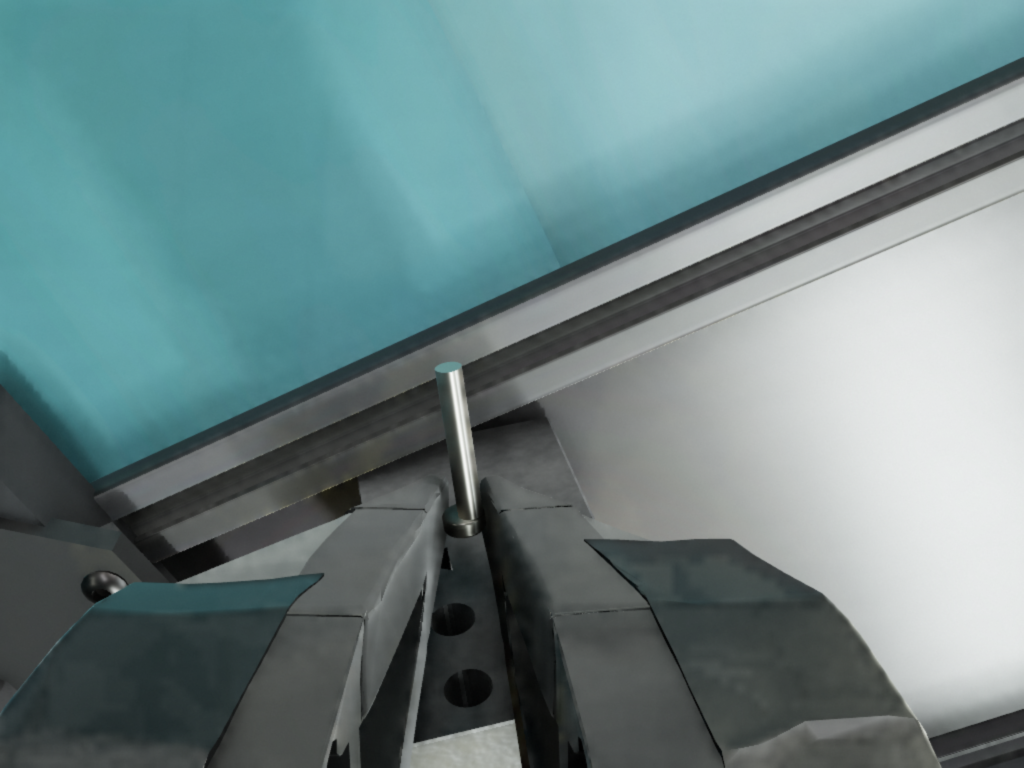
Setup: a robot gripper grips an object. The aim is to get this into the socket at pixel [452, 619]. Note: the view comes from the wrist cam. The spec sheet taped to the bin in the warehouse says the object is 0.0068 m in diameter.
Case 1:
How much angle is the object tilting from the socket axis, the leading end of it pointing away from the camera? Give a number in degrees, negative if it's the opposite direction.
-7
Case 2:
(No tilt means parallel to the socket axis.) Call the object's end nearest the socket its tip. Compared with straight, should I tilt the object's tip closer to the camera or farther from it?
Farther from the camera.
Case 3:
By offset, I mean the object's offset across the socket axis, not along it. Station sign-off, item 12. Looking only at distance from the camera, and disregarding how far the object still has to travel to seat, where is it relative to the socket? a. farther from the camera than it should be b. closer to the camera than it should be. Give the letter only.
a
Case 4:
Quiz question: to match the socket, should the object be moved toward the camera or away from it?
Toward it
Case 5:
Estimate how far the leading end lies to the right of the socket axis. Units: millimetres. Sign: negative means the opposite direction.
4.4
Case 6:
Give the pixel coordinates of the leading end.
(465, 528)
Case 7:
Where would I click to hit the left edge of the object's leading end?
(444, 531)
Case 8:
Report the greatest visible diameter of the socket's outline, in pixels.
46
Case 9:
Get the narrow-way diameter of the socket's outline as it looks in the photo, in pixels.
32
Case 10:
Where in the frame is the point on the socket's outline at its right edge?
(475, 615)
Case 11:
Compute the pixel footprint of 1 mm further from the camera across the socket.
4.3
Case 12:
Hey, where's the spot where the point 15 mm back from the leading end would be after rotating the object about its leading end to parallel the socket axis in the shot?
(453, 451)
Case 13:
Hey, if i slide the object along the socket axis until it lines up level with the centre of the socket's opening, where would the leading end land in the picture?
(476, 594)
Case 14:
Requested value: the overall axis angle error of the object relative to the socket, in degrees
7
